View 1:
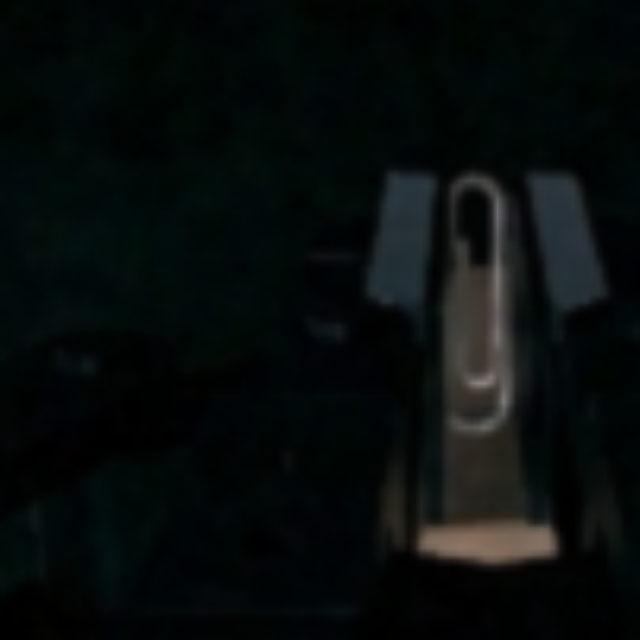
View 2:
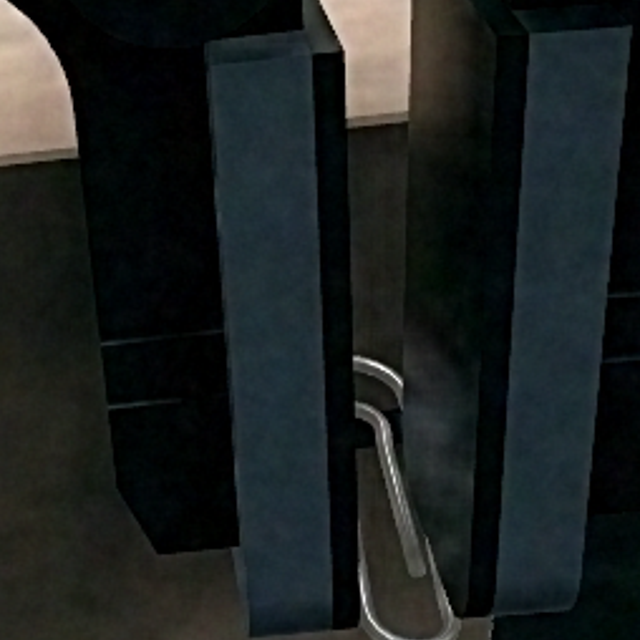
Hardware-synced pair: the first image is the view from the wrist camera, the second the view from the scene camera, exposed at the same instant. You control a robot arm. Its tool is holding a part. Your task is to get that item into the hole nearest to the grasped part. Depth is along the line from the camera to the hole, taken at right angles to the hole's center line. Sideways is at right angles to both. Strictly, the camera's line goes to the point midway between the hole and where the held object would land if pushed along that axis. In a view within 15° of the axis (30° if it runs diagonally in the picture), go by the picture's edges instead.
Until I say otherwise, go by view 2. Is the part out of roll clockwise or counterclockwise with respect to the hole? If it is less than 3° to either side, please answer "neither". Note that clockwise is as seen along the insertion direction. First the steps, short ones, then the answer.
Across its leading end, its midline runs from (306, 354) to (391, 361)
Matched to the hole, that would run from (306, 360) to (392, 355)
So it's rolled about 9° clockwise
Answer: Clockwise
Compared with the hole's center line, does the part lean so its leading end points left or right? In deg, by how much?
Right, 10°
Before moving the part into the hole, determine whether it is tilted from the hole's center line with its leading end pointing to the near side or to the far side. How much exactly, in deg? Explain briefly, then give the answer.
Leading end at (349, 358)
20 mm back along its center line: (386, 549)
If it were straight, that would be at (424, 504)
The difference has a component of 29.3 px to the far side
At about 12.23 px/mm, that's 29.3 / 12.23 = 2.4 mm
Its back end leans asin(2.4 / 20) = 7° that way, so its leading end points to the near side
Answer: Near side, 7°
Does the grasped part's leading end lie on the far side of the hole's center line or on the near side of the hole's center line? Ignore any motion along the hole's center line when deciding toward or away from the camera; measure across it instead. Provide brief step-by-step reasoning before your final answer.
View 2: leading end at (349, 358), hole at (337, 433)
View 1: leading end at (472, 432), hole at (478, 414)
Let g be the gap along the axis, d the offset away from view 2's camera, and s the offset to the right in view 2
s ≈ 3.3 mm
In view 2 it looks -4.7 mm out along the axis: 0.56 g + 0.83 d - 0.02 s = -4.7
In view 1 it looks -2.0 mm out along the axis: 0.9 g + 0.42 d - 0.15 s = -2.0
Solving: g = 1.4 mm, d = -6.5 mm
Answer: Near side
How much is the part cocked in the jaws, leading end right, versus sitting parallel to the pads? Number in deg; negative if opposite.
2
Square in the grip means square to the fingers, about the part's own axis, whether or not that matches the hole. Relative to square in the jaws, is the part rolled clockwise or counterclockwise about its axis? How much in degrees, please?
Clockwise, 11°
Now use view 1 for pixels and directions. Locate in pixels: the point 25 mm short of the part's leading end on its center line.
(480, 212)
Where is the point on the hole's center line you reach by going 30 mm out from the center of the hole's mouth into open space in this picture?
(456, 170)
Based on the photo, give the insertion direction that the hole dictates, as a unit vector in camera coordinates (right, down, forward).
[0.08, 0.94, 0.34]
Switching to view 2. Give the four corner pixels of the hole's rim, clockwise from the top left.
(272, 426), (403, 410), (402, 441), (272, 457)
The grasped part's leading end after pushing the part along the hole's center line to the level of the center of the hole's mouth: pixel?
(344, 349)
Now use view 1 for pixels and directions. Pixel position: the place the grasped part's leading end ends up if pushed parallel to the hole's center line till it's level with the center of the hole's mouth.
(473, 444)
